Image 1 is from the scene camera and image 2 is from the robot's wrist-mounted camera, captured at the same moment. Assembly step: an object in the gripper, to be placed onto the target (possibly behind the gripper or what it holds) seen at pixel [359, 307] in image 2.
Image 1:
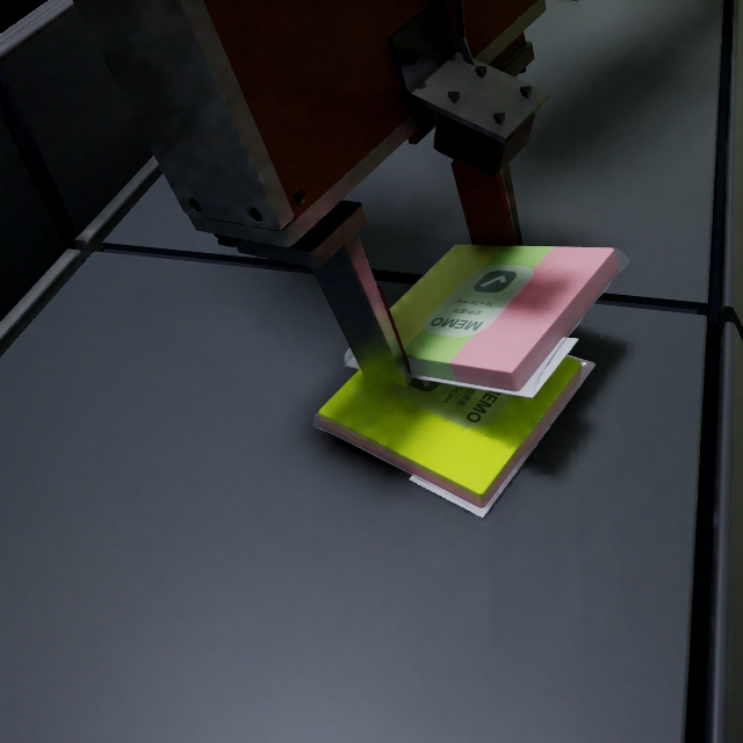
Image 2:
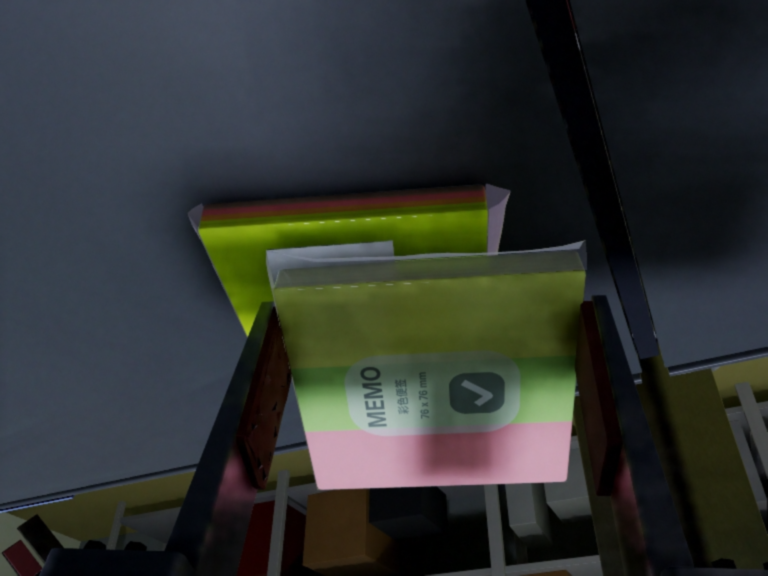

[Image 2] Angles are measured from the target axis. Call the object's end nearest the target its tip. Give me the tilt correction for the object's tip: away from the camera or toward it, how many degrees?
Toward the camera, 18°

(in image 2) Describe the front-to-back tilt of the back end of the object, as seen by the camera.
Leaning toward the camera

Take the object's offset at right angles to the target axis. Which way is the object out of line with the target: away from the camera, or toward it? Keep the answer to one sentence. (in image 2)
It is out of line away from the camera.

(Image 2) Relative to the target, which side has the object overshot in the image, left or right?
Right
